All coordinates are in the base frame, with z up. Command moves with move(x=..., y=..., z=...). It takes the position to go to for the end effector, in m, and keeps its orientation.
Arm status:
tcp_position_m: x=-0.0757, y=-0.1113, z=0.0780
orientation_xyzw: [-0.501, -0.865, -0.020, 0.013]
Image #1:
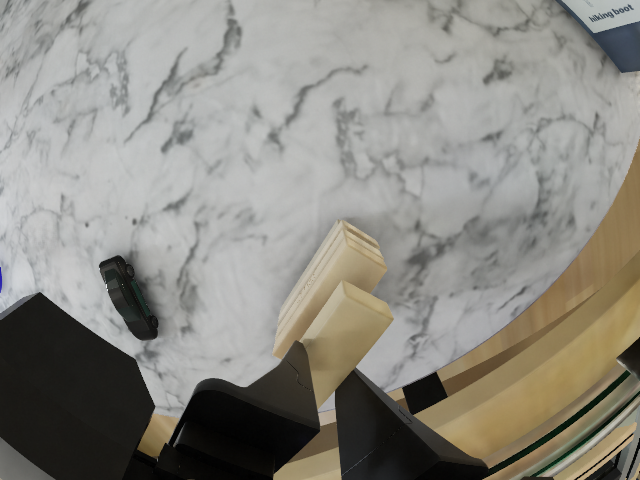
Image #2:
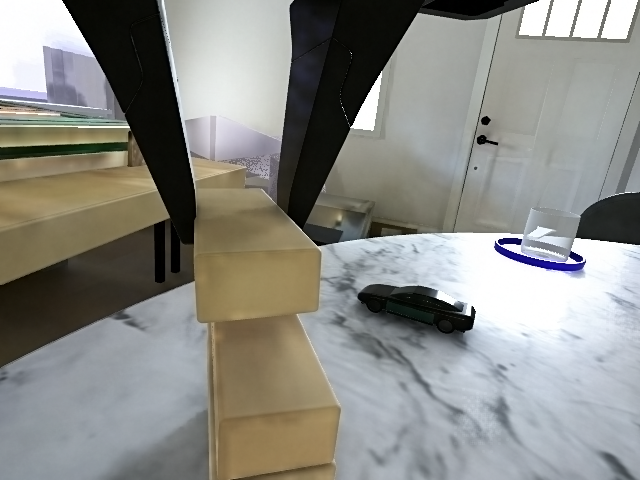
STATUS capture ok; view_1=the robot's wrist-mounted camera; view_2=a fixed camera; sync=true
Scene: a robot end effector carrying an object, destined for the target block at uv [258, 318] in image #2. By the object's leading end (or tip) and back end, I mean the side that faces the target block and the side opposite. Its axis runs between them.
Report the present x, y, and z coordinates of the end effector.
x=-0.0757, y=-0.1113, z=0.0780
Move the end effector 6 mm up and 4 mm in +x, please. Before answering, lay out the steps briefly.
Now at x=-0.0757, y=-0.1113, z=0.0780
Move by x=0.0040, y=0.0000, z=0.0060
x: -0.0757 + 0.0040 = -0.0717
y: -0.1113 + 0.0000 = -0.1113
z: 0.0780 + 0.0060 = 0.0840
So: move(x=-0.0717, y=-0.1113, z=0.0840)
